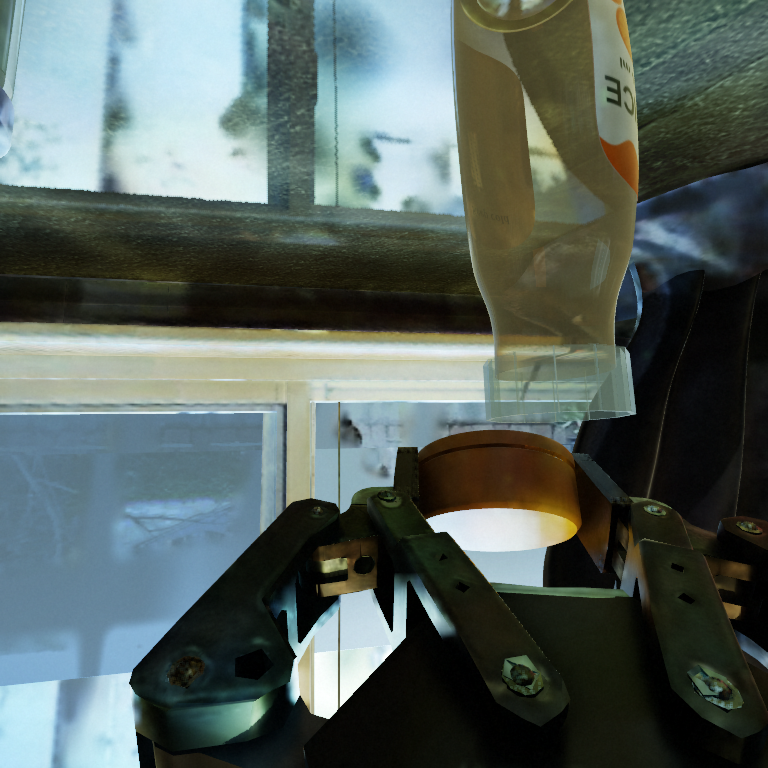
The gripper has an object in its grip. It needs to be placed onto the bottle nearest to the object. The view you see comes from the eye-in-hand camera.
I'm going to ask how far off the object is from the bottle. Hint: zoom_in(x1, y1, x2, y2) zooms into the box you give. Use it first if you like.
zoom_in(290, 250, 720, 680)
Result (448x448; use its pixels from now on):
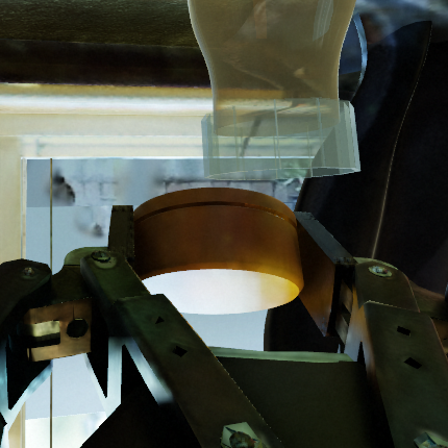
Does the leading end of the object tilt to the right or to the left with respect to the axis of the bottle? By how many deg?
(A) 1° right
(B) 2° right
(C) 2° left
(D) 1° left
C
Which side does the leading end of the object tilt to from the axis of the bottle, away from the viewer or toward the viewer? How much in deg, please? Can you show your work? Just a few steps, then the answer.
If it were straight, the object would be seen about 91° from end-on
It's seen about 66° from end-on
Its tail end leans 91 - 66 = 25° toward the viewer, so its leading end points away from the viewer
So: 25° away
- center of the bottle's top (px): (278, 174)
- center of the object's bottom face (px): (208, 223)
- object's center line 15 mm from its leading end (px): (211, 267)
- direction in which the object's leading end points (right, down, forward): [0.06, -0.83, 0.55]
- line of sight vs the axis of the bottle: 86°
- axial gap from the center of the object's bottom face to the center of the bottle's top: 15.3 mm
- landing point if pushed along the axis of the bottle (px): (206, 177)
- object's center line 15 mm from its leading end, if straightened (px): (211, 269)
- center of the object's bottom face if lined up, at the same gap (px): (282, 221)
